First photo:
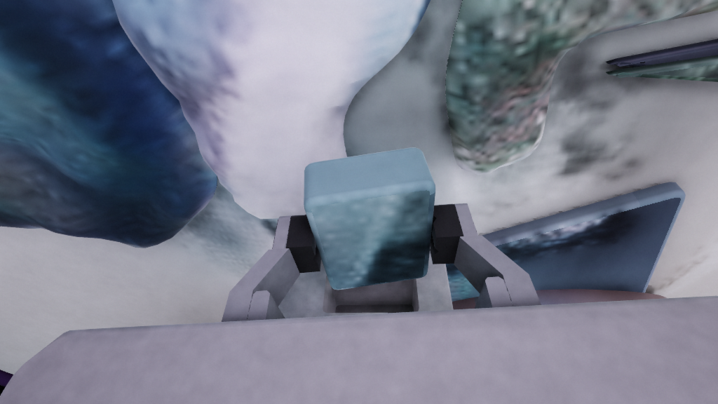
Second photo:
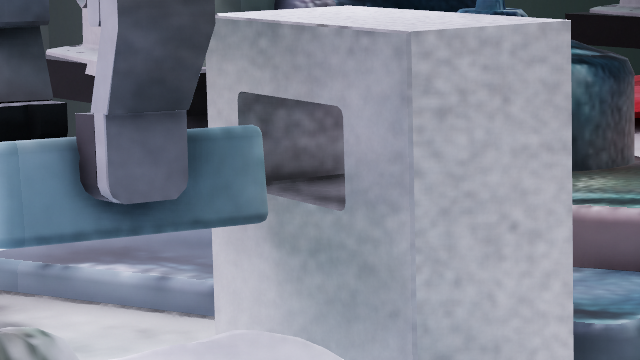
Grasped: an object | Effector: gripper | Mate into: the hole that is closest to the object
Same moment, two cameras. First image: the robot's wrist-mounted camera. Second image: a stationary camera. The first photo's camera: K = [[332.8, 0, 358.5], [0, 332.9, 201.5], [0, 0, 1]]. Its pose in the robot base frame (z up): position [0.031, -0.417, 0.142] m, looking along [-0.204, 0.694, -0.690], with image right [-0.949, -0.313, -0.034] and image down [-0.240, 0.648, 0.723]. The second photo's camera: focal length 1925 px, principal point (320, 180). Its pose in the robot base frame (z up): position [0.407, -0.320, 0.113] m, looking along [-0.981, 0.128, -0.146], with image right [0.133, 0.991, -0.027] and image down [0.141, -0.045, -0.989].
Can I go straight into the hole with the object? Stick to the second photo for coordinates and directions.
Not yet. Roll the object 8 degrees clockwise, as seen from its back end. Shift the object 4.2 mm toward the top of the picture and 4.7 mm nearer to the camera. Then slide it straight in.

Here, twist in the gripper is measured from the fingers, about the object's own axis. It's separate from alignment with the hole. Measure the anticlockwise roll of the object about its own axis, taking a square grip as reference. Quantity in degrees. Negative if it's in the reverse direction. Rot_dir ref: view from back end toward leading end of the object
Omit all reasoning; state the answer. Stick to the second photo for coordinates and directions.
5
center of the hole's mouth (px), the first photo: (370, 291)
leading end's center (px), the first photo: (376, 266)
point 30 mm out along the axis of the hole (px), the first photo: (366, 257)
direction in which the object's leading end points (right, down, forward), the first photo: [0.11, 0.67, 0.73]
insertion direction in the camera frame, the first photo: [0.09, 0.69, 0.72]
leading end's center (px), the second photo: (221, 175)
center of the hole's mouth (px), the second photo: (289, 149)
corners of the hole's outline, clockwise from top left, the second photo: (237, 90), (343, 106), (345, 212), (240, 187)
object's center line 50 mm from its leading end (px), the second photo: (13, 193)
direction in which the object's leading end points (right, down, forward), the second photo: [0.85, -0.08, 0.53]
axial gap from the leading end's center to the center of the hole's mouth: 15.3 mm
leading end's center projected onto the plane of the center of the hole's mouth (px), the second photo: (281, 168)
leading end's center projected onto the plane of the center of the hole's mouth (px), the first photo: (378, 282)

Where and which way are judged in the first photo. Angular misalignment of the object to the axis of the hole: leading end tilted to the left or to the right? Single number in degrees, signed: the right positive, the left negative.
1
